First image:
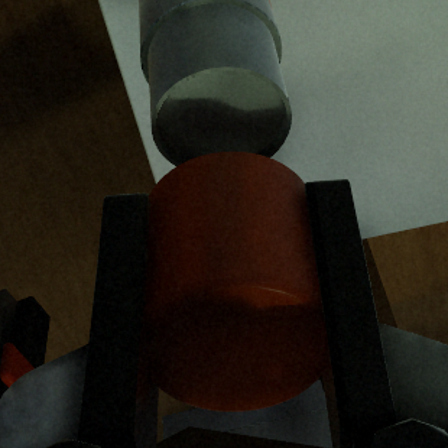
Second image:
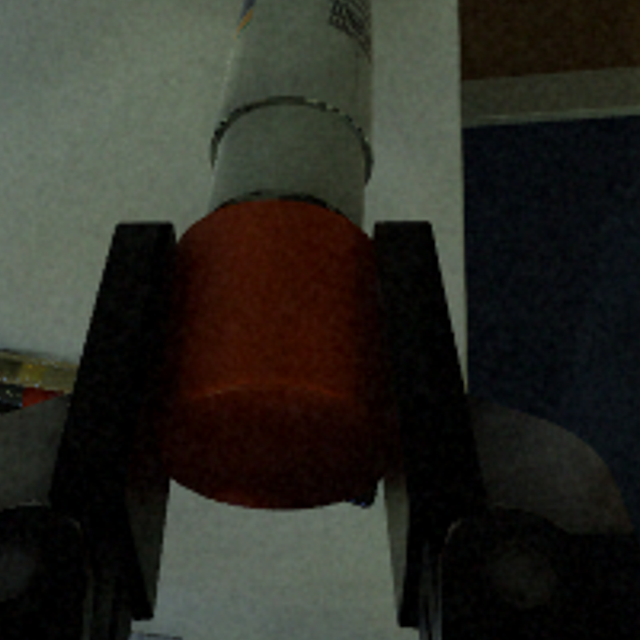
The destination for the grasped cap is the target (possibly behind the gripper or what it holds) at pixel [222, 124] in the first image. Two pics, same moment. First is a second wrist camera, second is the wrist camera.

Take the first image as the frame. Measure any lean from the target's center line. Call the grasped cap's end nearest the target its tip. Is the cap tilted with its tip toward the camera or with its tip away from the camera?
It's tilted 2° with its tip away from the camera.
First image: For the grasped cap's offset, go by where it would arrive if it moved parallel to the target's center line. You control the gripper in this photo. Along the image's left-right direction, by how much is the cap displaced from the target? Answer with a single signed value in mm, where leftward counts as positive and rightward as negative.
+1.0 mm
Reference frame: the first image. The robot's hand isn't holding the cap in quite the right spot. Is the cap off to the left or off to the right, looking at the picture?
It's off to the left.
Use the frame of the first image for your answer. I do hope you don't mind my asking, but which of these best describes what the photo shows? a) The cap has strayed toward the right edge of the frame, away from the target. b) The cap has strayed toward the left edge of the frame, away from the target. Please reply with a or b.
b
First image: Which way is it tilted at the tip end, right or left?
right
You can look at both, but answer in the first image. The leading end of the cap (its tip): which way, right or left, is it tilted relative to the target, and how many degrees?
Right, 3°
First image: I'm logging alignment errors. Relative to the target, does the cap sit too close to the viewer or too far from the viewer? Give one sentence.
It sits too far from the viewer.
